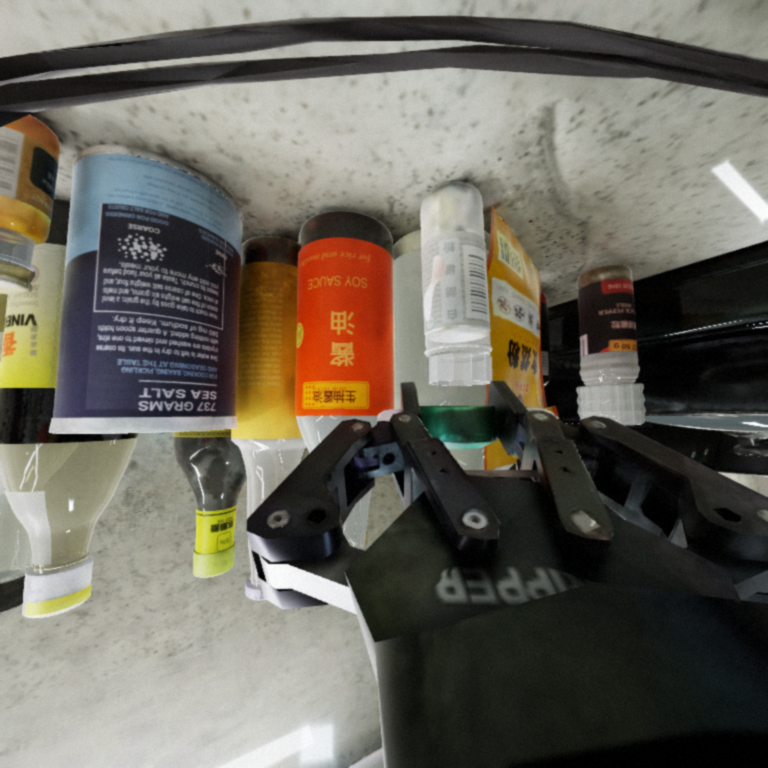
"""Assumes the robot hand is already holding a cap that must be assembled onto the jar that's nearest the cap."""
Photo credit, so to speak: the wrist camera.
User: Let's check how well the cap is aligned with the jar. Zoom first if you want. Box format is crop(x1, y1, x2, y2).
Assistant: crop(380, 320, 540, 480)
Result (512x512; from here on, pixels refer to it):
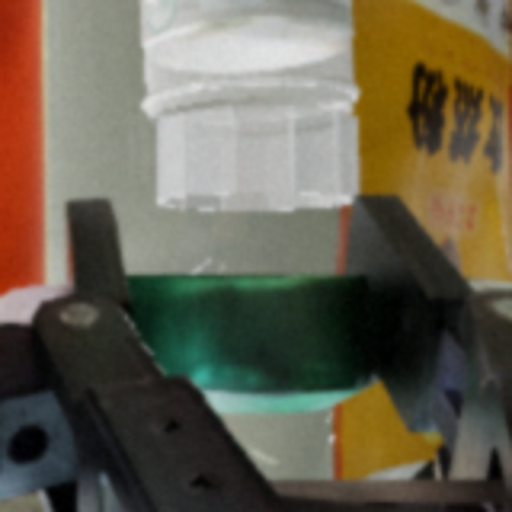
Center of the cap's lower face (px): [233, 275]
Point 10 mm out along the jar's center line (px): [255, 258]
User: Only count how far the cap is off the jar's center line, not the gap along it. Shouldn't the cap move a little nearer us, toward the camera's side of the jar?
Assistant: No
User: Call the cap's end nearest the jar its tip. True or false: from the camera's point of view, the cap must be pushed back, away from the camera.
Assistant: True
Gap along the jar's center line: 13.7 mm
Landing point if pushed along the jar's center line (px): [232, 189]
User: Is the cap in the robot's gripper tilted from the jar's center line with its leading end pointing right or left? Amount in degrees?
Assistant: 0°
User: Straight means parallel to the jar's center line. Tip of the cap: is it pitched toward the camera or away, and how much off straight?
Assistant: Toward, 2°
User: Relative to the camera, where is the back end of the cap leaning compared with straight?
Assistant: Away from the camera
